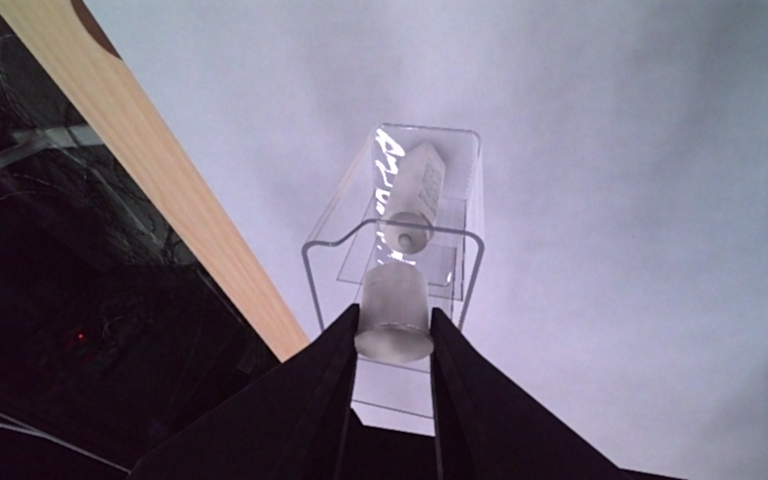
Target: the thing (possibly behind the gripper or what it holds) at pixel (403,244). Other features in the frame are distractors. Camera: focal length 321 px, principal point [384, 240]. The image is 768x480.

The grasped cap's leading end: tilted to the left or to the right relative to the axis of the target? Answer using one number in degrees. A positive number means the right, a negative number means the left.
-9.7
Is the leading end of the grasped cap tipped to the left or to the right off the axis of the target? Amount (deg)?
9.7 degrees left
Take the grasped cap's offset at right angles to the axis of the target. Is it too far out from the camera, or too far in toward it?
Too far out from the camera, 3.1 mm.
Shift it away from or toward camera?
Toward
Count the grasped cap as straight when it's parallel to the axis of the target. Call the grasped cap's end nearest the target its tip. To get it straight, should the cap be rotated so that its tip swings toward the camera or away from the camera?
Away from the camera
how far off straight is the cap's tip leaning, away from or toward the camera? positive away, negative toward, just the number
-4.3°
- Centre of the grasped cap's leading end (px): [395, 281]
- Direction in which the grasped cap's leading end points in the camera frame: [0.06, -0.74, 0.67]
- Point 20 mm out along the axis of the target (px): [394, 280]
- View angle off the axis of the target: 43.6 degrees
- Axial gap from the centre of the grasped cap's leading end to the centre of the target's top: 17.6 mm
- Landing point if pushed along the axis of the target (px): [403, 249]
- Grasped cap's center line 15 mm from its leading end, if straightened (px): [387, 313]
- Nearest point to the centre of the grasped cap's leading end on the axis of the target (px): [395, 275]
